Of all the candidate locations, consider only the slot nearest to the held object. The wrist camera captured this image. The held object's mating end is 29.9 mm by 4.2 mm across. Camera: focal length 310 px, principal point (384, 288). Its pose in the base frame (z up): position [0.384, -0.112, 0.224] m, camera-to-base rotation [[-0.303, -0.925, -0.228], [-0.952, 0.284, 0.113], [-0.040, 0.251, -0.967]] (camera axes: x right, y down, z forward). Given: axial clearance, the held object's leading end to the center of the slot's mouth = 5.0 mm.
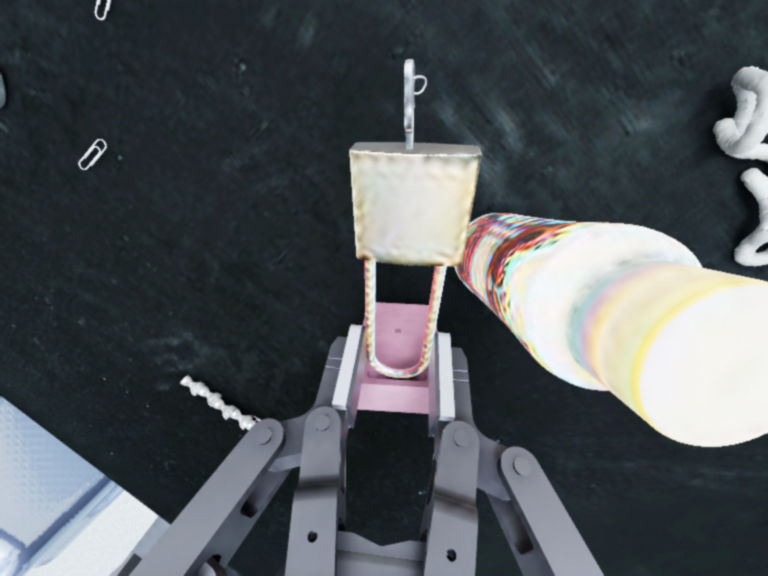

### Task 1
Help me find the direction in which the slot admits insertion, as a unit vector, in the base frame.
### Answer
[-0.90, 0.33, -0.28]

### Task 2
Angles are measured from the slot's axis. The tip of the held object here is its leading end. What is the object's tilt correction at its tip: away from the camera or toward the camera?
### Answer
The tip needs 7° toward the camera.

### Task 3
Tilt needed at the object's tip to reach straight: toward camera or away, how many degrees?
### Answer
Toward, 7°

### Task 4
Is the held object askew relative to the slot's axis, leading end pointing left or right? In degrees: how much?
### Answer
1° right

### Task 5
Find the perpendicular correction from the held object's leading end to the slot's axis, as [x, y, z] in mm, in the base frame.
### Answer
[1.2, -0.7, -4.7]

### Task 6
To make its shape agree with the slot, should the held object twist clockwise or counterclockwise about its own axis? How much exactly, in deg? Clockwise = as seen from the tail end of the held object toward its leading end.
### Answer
4° counterclockwise

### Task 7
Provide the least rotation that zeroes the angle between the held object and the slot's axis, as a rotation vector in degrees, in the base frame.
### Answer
[3, 6, -1]

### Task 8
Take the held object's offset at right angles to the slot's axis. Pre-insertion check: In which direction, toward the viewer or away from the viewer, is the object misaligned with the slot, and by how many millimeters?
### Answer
Toward the viewer, 4.9 mm

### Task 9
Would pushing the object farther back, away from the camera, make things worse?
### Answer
No

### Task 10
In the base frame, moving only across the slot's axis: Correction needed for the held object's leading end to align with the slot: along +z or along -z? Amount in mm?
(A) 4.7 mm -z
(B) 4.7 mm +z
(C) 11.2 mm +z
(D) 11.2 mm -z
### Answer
A
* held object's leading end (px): (396, 376)
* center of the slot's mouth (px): (396, 375)
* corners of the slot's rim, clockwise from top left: (367, 370), (426, 373), (427, 381), (366, 377)
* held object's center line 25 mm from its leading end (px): (398, 341)
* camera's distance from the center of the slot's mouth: 16.7 cm
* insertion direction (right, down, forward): [-0.03, 0.86, 0.52]
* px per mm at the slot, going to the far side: 1.5
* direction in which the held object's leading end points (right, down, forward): [0.00, 0.79, 0.61]
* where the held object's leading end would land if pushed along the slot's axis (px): (396, 383)
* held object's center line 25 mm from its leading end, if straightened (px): (399, 337)
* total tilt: 7°
